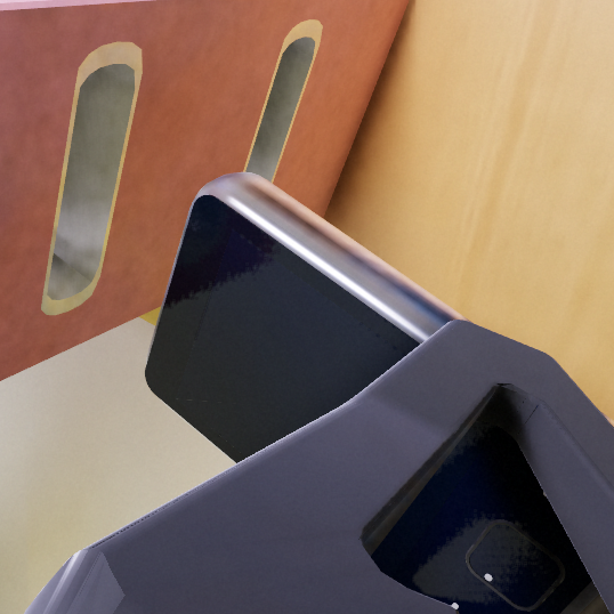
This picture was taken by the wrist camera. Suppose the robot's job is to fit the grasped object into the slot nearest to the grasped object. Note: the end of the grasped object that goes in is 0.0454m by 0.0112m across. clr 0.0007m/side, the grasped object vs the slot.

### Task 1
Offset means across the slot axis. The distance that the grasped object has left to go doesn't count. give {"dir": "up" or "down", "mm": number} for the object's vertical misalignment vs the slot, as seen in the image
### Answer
{"dir": "down", "mm": 2.3}
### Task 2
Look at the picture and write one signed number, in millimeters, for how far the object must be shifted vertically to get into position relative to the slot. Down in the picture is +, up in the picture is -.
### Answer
-2.3 mm
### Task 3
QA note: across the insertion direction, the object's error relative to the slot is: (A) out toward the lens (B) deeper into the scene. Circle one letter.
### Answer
A
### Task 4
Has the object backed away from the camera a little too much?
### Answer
No
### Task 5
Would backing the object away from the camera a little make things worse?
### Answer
No
